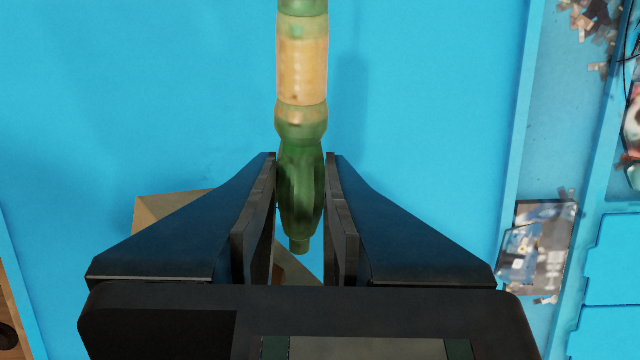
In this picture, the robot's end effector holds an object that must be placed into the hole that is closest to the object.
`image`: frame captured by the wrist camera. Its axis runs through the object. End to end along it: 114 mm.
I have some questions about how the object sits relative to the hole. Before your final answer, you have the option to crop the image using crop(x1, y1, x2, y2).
crop(170, 100, 430, 360)
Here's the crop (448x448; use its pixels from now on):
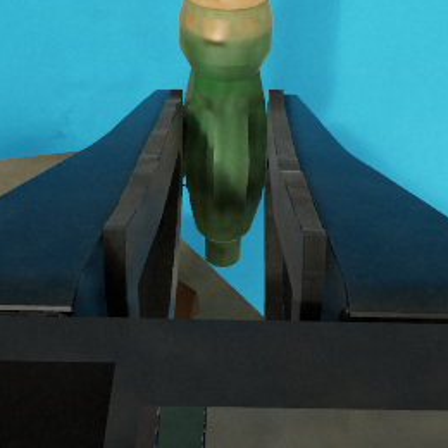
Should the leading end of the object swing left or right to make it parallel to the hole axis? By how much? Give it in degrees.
12° left
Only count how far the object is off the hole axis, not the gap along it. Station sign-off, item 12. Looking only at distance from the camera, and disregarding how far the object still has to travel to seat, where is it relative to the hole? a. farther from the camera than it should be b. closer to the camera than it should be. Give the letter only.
a
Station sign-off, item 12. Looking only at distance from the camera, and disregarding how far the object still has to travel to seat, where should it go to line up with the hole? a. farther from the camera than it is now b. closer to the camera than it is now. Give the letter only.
b
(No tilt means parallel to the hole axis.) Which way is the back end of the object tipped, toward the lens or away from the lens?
Toward the lens
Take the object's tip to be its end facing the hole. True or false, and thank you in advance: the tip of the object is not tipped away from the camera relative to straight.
False
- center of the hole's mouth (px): x=157, y=297
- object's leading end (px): x=222, y=256
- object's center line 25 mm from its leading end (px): x=224, y=146
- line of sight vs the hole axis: 55°
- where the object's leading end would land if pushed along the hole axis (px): x=208, y=307
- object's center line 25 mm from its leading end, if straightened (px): x=255, y=141
